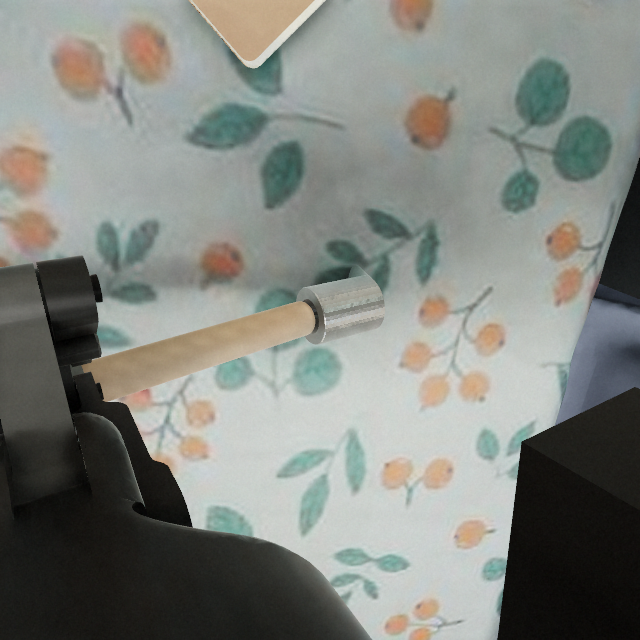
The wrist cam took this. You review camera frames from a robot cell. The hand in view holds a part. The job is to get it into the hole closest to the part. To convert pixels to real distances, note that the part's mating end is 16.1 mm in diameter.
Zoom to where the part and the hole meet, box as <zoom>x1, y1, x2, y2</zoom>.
<zoom>180, 210, 350, 380</zoom>
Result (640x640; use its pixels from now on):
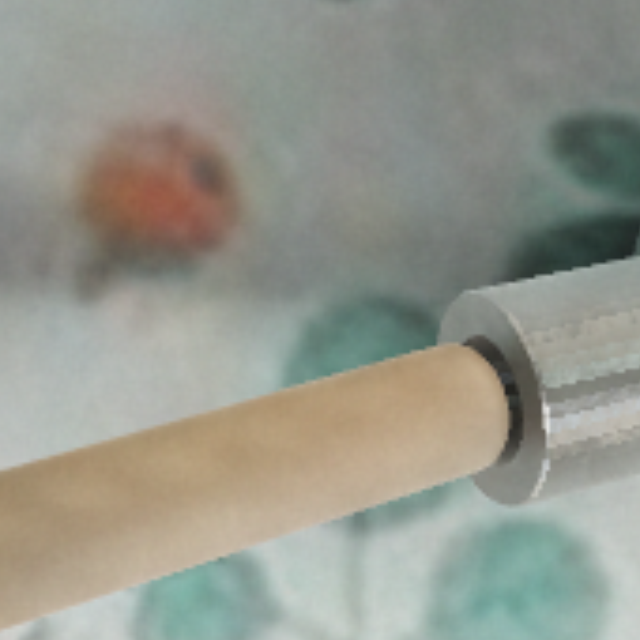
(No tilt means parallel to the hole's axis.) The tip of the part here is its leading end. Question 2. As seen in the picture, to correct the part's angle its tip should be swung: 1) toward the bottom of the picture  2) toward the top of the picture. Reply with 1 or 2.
1
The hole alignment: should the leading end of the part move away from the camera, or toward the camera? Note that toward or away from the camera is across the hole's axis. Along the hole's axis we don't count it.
Away
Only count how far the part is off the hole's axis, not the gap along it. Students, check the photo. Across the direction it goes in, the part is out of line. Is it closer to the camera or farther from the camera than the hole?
Closer
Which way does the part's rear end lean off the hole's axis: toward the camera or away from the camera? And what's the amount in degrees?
6.3 degrees toward
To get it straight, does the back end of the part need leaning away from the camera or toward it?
Away from the camera
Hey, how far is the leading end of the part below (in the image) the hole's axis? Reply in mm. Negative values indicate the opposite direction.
-0.2
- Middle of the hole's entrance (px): x=488, y=400
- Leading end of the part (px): x=487, y=399
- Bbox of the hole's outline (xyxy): [455, 335, 522, 465]
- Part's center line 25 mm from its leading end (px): x=316, y=451
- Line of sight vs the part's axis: 56.4 degrees
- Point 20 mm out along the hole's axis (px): x=345, y=434
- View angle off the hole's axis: 62.6 degrees
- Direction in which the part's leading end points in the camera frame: [0.78, -0.25, 0.57]
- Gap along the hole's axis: 2.1 mm
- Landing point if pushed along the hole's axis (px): x=502, y=395
